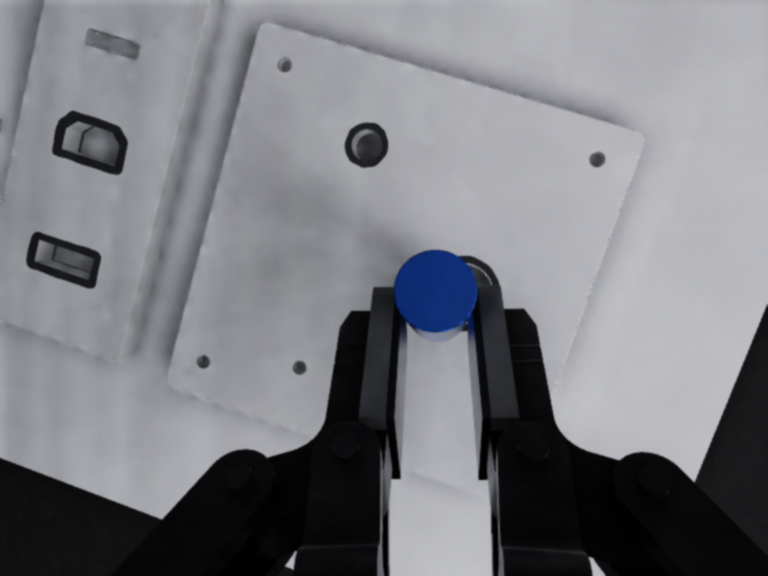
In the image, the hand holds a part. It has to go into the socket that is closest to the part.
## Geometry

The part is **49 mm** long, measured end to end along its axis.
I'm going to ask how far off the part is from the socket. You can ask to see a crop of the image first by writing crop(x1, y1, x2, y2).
crop(320, 240, 530, 450)
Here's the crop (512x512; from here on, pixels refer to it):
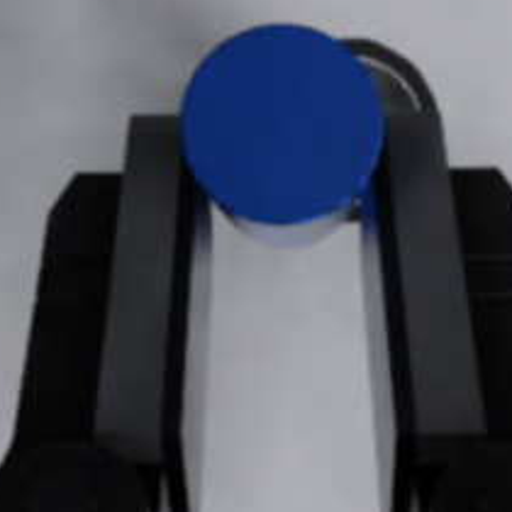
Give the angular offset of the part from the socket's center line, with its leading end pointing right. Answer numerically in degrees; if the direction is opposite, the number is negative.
-2
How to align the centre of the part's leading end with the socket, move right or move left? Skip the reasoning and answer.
right
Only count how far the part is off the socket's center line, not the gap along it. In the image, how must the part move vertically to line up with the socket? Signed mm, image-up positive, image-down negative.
+4.2 mm
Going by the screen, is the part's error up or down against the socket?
The error is down on the screen.
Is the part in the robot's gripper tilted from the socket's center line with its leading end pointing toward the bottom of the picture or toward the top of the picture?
down
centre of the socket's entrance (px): [345, 130]
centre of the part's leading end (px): [286, 176]
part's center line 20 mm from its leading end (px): [284, 159]
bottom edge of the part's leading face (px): [286, 249]
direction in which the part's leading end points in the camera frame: [0.09, 0.12, 0.99]
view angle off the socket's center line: 7°
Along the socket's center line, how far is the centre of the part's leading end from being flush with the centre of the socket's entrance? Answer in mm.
Can't tell exactly from nearly end-on: about 0 to 17 mm. A look from the side would help.
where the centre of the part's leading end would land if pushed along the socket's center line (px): [290, 165]
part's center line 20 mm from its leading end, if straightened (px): [276, 205]
